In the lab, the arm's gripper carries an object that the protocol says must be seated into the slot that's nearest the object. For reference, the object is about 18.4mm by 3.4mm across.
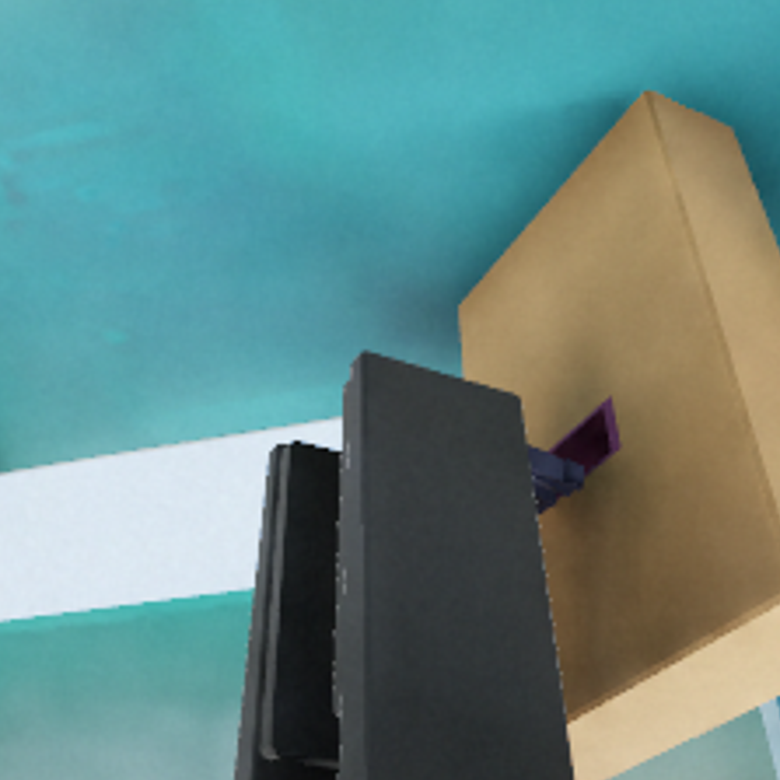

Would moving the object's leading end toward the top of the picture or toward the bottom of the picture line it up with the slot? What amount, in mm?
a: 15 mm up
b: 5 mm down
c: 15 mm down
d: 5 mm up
d
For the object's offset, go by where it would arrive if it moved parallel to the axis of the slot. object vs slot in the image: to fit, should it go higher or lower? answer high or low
high
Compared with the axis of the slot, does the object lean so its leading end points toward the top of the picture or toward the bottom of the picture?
Down
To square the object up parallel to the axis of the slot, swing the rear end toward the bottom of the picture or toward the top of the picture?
Down
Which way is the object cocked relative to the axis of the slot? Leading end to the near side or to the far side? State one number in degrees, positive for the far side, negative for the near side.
-3.3
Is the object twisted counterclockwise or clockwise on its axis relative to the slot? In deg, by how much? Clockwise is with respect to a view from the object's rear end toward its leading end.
Clockwise, 6.7 degrees
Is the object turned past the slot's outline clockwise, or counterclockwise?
clockwise
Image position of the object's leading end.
(545, 500)
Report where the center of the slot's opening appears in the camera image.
(561, 467)
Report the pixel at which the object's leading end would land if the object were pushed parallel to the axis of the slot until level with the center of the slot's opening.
(560, 504)
